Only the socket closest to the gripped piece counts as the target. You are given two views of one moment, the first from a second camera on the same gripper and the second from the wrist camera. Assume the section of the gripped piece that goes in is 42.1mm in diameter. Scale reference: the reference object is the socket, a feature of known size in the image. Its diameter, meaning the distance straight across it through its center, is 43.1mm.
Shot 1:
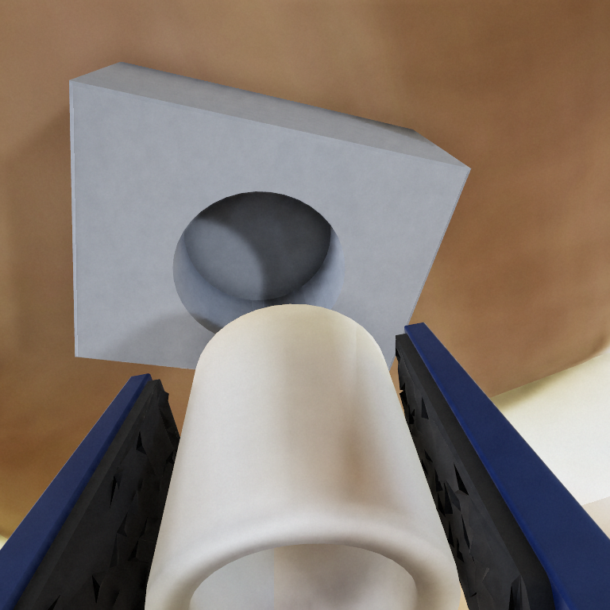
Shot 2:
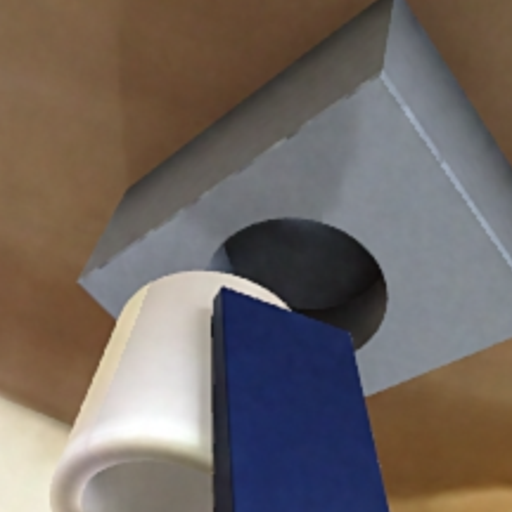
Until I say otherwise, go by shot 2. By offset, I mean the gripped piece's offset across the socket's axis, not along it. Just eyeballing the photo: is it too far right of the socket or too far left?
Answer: It's too far left.
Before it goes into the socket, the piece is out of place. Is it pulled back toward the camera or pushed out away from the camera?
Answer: Pulled back
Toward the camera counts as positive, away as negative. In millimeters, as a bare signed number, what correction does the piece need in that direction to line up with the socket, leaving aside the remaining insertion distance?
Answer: -1.2
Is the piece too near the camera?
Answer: Yes
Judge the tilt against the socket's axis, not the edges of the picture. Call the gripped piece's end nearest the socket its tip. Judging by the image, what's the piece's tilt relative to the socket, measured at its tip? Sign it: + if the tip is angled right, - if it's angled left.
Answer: -2°
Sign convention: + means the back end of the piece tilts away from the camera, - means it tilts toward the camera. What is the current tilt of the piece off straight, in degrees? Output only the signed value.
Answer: -2
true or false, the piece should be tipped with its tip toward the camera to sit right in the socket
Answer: true
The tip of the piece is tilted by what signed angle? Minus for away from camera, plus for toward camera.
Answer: -2°
